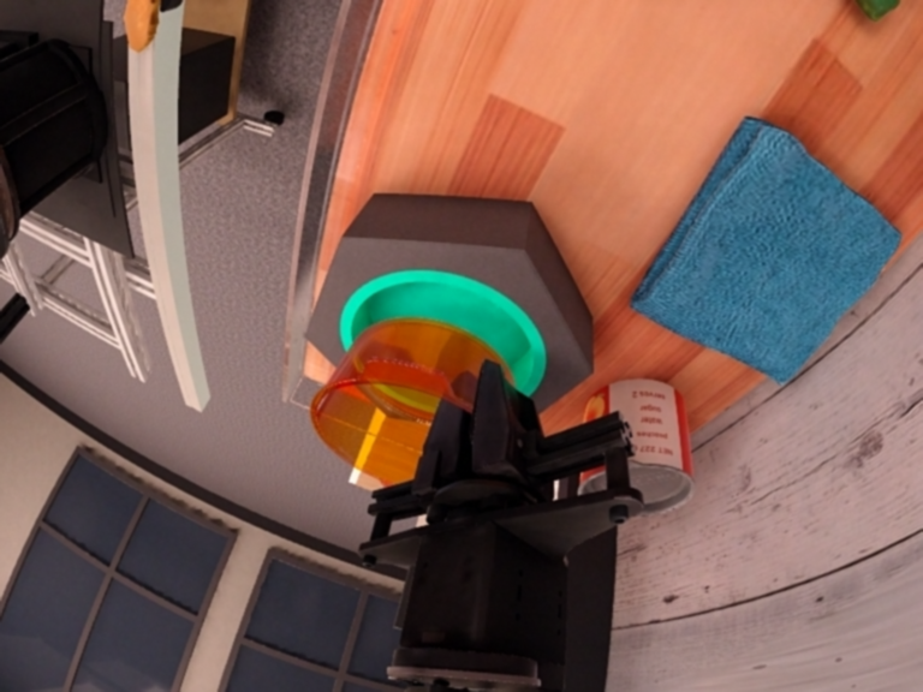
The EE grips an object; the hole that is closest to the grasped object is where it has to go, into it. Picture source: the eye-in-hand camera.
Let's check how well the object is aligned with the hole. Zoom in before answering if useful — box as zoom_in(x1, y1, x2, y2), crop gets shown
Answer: zoom_in(300, 150, 650, 500)
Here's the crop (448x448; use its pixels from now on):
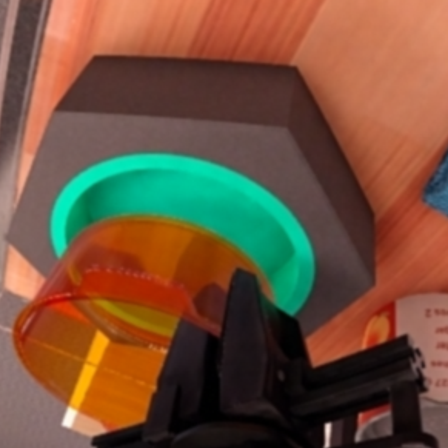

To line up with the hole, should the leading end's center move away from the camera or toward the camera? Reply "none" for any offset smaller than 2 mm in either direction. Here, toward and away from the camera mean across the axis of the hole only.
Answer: toward

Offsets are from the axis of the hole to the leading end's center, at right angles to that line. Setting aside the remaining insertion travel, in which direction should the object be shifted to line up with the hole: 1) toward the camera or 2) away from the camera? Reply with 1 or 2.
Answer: 1

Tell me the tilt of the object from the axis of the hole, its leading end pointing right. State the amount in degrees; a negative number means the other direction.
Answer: 0.8

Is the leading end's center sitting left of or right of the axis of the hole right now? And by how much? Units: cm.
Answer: 0.0 cm

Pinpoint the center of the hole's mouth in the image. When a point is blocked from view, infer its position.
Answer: (177, 262)

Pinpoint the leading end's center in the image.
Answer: (168, 290)

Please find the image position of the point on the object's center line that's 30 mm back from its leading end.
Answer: (145, 358)

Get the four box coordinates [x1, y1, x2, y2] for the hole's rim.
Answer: [65, 168, 297, 333]

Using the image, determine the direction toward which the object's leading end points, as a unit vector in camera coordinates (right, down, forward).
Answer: [0.21, -0.71, 0.68]

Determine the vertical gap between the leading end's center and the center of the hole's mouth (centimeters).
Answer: 0.3 cm

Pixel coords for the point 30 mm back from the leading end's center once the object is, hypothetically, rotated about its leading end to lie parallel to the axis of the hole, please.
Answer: (146, 359)

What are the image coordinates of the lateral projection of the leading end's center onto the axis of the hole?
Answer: (175, 269)

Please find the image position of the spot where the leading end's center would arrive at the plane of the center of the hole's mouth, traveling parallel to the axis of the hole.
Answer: (170, 283)

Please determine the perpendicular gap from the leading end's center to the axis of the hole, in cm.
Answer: 1.2 cm
